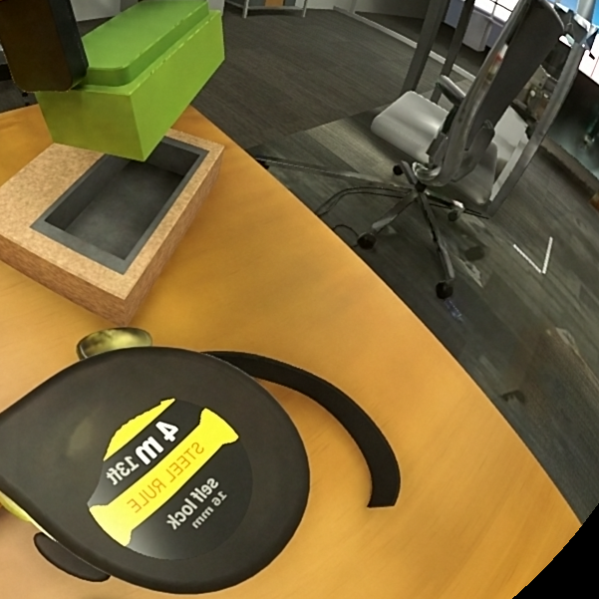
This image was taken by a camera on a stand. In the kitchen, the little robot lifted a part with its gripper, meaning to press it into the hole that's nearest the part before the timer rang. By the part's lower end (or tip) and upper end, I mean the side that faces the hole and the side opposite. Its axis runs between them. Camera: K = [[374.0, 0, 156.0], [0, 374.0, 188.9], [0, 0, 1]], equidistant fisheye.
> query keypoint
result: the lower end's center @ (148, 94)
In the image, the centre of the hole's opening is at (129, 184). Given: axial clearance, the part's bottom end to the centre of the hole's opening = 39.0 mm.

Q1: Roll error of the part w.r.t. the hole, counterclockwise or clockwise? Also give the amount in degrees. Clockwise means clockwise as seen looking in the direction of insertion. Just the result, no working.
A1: 0.4° clockwise
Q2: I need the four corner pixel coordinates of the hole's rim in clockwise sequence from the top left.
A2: (42, 221), (133, 132), (200, 154), (124, 260)
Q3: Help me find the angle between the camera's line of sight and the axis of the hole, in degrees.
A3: 49.1
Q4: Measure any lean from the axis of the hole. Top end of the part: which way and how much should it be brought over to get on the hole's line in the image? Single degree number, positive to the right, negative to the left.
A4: 12.0°
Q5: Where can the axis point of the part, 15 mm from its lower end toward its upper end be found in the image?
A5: (140, 52)
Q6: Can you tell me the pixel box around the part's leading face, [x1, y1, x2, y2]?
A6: [52, 53, 225, 161]
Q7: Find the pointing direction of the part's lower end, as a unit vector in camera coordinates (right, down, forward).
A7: [0.15, 0.73, 0.67]
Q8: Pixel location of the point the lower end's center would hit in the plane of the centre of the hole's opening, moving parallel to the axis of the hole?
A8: (144, 184)
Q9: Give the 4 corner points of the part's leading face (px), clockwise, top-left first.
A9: (52, 143), (151, 53), (225, 58), (144, 161)
